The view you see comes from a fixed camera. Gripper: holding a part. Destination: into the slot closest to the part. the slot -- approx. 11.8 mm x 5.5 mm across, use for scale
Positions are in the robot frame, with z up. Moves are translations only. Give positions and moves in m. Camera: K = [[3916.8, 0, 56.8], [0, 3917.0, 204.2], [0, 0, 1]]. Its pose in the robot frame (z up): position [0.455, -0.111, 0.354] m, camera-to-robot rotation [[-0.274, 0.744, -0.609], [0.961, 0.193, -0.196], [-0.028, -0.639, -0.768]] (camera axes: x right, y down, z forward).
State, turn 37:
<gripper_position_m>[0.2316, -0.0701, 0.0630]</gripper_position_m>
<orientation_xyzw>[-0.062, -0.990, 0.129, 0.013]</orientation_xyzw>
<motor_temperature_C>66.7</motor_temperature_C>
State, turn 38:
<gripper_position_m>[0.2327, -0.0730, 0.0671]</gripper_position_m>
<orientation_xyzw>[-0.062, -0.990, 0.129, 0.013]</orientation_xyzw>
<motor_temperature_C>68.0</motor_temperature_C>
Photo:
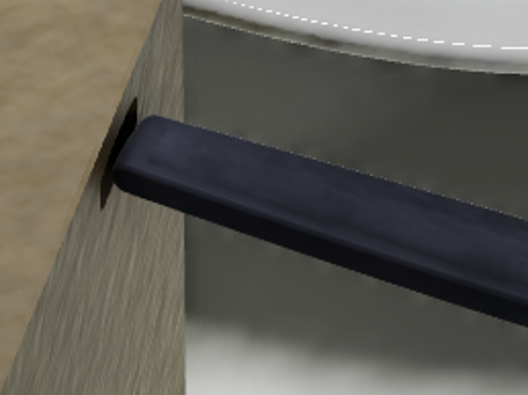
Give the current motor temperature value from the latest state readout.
68.0 C

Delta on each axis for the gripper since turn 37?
[0.0011, -0.0029, 0.0041]
